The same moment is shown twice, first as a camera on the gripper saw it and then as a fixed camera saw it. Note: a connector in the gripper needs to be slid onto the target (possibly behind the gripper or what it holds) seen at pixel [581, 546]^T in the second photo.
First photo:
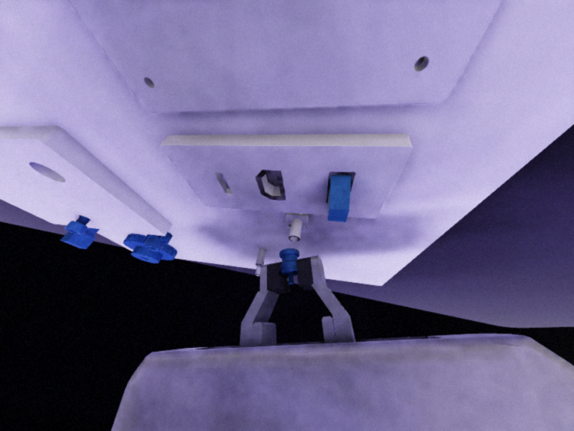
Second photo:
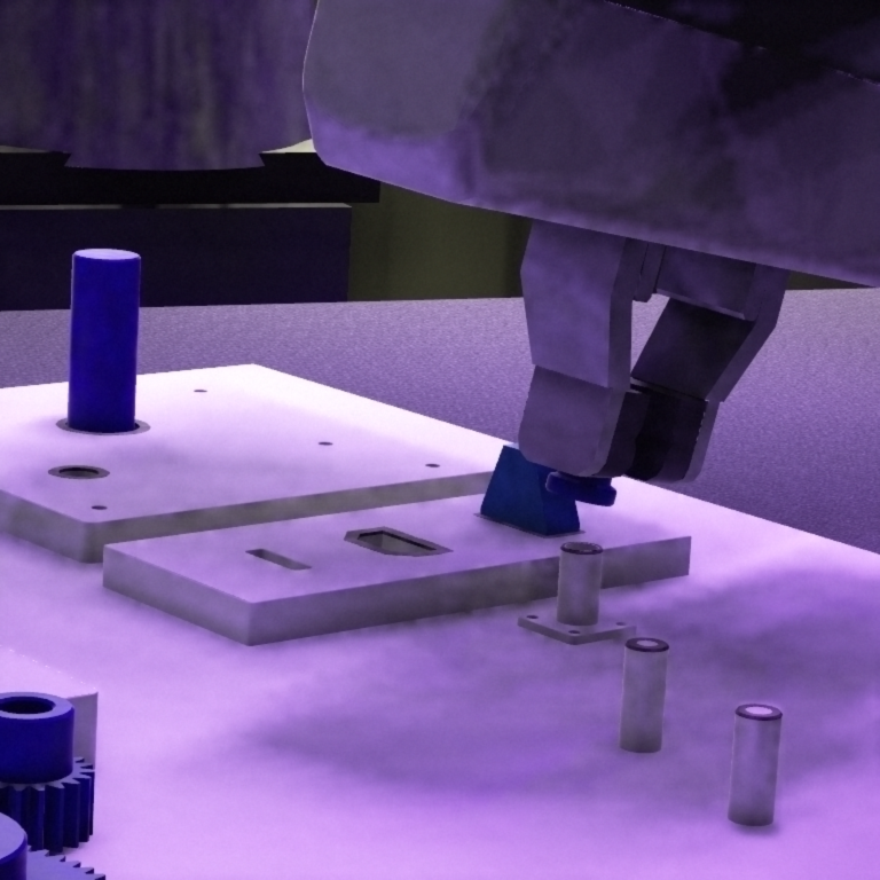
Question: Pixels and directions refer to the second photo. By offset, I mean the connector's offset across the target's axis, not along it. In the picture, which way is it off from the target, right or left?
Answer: left

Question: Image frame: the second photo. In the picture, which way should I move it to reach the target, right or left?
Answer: right

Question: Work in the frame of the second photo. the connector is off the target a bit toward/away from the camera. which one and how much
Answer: toward, 1.7 mm

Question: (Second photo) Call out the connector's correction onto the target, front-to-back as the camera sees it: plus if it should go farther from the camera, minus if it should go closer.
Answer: +1.7 mm

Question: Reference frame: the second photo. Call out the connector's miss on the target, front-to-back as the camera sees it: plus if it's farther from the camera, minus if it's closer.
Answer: -1.7 mm

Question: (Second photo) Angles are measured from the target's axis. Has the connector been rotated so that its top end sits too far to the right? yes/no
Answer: yes

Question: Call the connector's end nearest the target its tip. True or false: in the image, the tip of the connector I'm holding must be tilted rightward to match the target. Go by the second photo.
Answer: True

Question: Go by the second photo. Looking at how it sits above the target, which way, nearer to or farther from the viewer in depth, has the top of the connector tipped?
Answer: Away from the viewer
